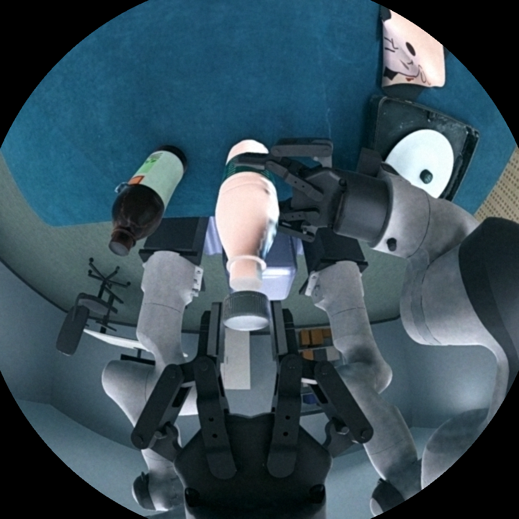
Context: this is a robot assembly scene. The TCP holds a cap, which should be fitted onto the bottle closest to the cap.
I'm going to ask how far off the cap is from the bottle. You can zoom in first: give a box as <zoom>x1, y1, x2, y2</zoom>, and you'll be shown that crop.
<zoom>190, 260, 290, 360</zoom>
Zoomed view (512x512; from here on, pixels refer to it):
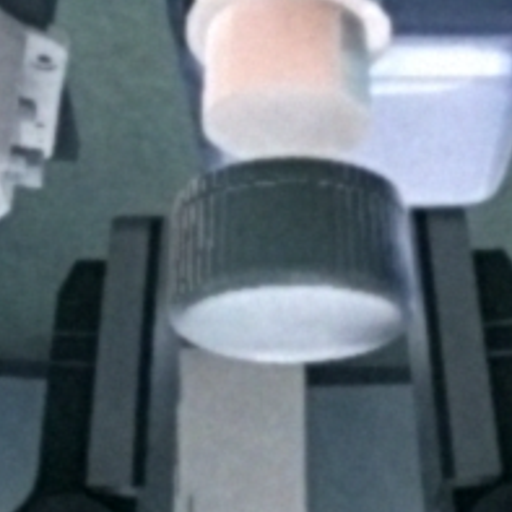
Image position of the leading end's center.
(290, 211)
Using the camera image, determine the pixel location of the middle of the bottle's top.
(287, 127)
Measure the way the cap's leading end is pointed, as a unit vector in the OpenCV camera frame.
[-0.05, -0.78, 0.62]
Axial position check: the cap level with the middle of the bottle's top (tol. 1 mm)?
No
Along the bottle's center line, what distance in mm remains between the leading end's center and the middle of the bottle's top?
14.8 mm
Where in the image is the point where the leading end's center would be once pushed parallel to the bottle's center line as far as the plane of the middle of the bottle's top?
(290, 118)
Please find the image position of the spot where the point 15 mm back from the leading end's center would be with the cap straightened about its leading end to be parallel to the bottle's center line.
(290, 314)
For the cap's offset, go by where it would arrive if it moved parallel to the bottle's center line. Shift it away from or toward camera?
Away
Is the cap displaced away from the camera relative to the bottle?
No
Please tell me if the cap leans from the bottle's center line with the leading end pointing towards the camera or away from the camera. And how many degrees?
Away, 3°
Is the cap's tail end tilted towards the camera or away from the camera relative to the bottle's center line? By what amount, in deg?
Towards, 3°
